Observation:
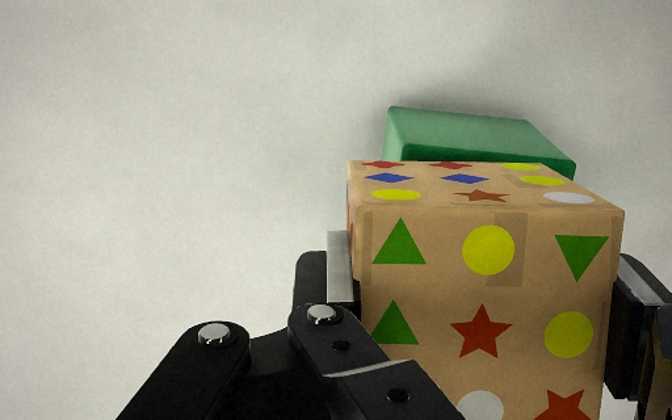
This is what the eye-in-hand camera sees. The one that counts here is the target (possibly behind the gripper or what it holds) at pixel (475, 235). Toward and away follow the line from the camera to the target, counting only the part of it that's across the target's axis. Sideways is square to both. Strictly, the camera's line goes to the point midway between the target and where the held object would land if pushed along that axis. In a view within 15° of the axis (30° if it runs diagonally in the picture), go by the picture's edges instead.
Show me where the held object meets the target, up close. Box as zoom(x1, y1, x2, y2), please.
zoom(262, 10, 672, 420)
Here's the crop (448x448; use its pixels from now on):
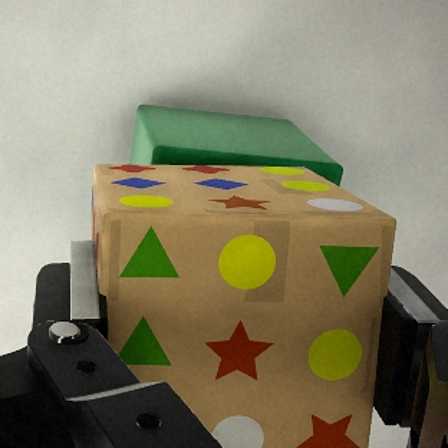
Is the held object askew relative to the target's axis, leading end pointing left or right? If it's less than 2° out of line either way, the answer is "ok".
Left
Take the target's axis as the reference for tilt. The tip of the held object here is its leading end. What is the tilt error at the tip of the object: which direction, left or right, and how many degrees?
Left, 3°
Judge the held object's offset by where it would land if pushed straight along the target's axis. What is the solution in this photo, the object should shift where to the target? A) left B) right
B
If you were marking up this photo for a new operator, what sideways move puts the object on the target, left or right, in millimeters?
Right, 11.6 mm
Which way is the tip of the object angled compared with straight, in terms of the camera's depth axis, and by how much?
Away from the camera, 7°
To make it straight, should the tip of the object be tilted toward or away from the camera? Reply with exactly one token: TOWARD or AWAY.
TOWARD
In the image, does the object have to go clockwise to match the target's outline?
Yes.
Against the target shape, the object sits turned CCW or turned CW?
CCW
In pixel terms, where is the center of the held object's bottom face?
[193, 266]
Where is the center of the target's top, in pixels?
[233, 246]
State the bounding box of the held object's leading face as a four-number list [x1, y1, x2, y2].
[87, 161, 305, 364]
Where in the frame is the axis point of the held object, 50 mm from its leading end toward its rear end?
[236, 345]
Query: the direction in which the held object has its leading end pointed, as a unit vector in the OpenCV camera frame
[-0.02, -0.24, 0.97]
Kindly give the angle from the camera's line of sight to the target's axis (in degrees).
27°
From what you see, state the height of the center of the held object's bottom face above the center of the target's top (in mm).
6.8 mm
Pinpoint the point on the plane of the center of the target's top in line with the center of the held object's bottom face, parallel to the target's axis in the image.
[189, 255]
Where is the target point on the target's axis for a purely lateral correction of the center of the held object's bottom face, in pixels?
[238, 257]
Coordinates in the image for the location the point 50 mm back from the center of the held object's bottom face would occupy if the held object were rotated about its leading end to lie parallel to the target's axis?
[234, 377]
